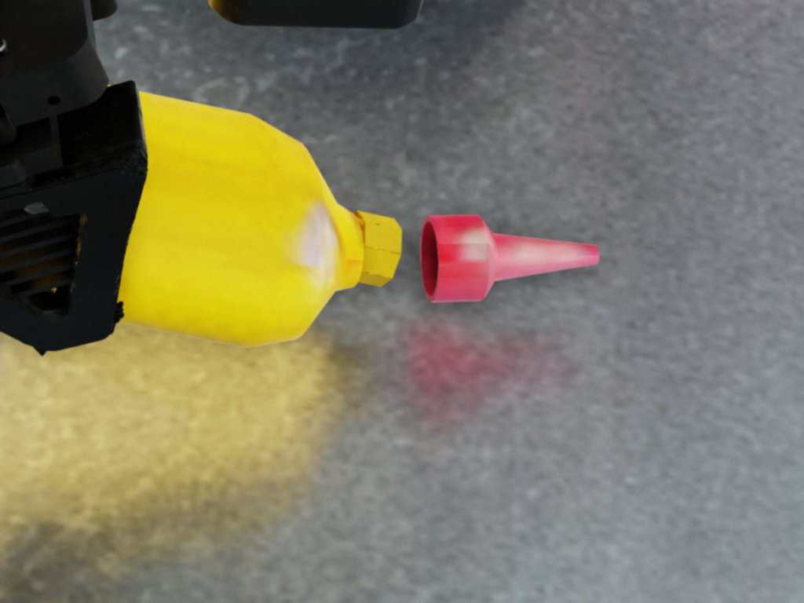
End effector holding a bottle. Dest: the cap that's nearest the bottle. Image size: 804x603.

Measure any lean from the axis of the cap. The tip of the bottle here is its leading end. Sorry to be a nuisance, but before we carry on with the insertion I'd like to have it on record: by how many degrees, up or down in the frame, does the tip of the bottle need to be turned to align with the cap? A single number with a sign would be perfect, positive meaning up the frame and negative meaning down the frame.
+12.1°
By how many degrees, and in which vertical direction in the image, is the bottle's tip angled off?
12.1° down
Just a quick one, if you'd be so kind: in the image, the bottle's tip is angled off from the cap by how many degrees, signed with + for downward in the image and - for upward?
+12.1°
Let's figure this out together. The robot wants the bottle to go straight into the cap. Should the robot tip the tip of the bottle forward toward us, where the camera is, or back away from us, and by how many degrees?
Forward toward us, 12.8 degrees.
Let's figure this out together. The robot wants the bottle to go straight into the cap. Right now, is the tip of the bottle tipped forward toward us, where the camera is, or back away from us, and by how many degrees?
Back away from us, 12.8 degrees.
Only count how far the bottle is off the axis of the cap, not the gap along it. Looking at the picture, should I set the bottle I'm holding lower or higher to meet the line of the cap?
lower
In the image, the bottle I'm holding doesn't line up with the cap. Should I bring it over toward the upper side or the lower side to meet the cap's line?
lower
